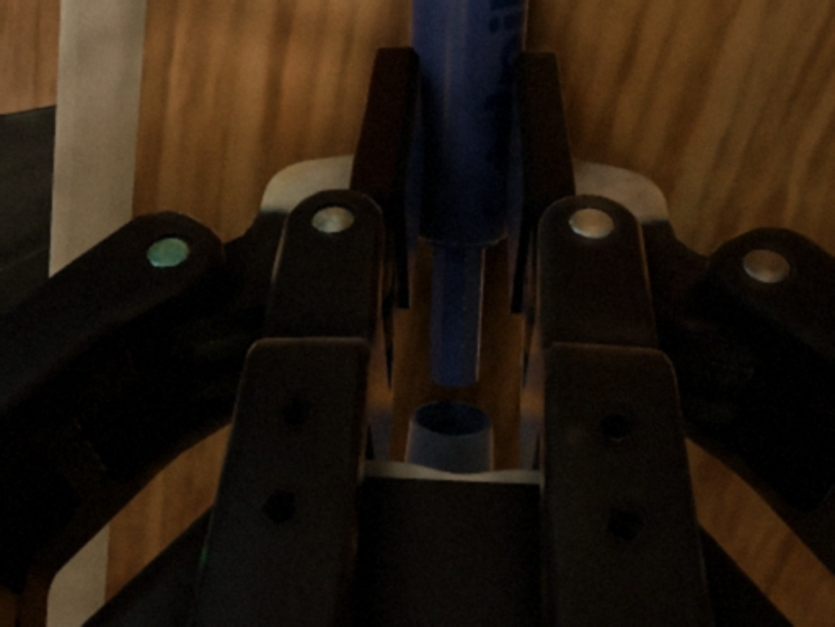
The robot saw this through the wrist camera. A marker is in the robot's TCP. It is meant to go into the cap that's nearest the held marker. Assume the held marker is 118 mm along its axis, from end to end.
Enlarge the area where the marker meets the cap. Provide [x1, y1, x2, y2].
[300, 190, 620, 510]
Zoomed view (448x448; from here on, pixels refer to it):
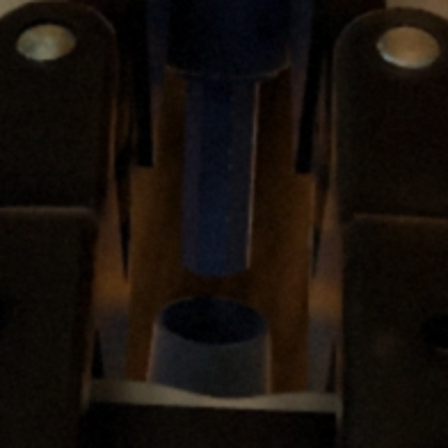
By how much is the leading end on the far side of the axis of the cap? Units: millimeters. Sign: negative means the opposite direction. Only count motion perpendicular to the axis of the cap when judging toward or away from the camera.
1.8
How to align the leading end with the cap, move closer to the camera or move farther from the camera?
closer
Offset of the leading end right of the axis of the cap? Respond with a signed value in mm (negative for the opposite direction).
-0.1
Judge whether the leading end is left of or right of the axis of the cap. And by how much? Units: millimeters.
left, 0.1 mm
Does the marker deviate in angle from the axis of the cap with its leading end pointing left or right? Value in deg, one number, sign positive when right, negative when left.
1.6
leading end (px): (215, 262)
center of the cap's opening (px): (212, 320)
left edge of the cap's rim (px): (160, 316)
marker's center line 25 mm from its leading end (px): (223, 72)
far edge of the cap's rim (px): (214, 297)
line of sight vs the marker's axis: 66.4°
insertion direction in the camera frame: [-0.05, 0.94, 0.33]
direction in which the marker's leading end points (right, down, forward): [-0.02, 0.94, 0.33]
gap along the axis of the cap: 7.3 mm
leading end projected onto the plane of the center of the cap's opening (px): (211, 313)
